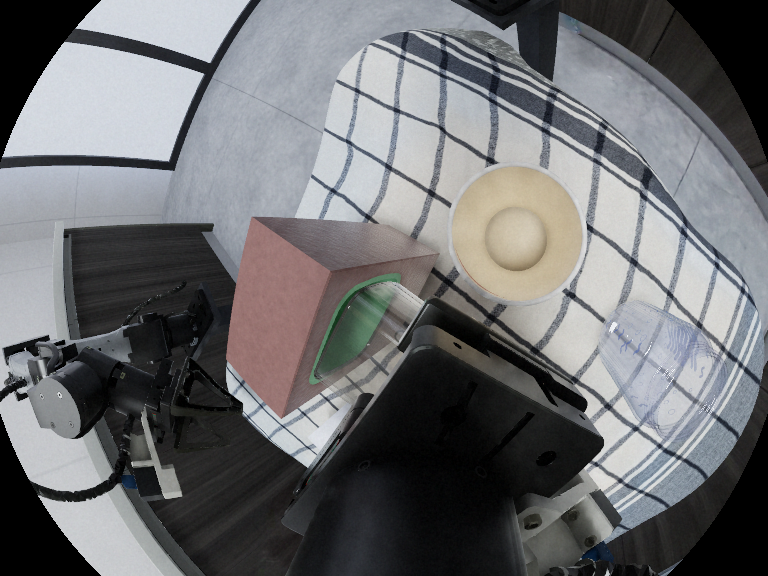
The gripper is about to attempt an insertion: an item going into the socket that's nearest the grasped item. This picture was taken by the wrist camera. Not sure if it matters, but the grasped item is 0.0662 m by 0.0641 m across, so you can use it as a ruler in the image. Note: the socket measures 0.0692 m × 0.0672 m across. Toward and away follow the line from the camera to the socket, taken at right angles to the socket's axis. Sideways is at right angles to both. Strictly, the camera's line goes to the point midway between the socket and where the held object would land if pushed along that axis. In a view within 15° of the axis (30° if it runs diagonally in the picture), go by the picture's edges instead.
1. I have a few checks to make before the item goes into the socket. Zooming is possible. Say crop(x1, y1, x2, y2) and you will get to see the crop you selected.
crop(240, 230, 460, 450)
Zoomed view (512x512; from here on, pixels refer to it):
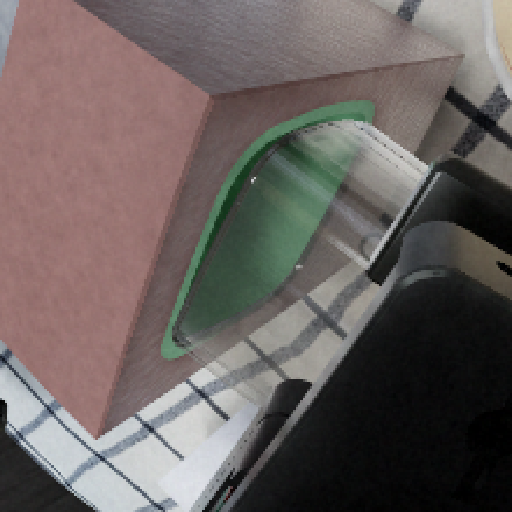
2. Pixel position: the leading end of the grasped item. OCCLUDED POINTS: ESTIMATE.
[277, 229]
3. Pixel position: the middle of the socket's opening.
[275, 228]
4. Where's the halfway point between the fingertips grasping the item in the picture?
[436, 324]
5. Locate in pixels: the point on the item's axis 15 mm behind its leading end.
[323, 263]
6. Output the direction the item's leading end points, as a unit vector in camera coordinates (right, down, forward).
[-0.79, -0.53, 0.32]
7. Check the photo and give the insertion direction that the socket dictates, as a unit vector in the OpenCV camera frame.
[-0.80, -0.51, 0.32]
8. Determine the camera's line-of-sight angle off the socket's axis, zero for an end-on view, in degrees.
71 deg
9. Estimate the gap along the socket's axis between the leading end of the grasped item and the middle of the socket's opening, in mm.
3 mm
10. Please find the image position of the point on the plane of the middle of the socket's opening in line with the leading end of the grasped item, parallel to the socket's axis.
[267, 222]
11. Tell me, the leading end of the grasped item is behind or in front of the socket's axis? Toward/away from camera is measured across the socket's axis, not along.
in front
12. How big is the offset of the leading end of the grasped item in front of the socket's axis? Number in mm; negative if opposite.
7
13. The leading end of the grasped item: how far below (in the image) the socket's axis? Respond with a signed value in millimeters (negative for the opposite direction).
0
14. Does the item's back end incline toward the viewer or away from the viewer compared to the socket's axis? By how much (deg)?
0 deg
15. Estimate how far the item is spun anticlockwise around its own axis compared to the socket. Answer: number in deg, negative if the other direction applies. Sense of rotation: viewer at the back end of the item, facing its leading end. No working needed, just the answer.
-7
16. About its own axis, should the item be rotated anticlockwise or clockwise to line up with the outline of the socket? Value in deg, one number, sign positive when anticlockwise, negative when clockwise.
7
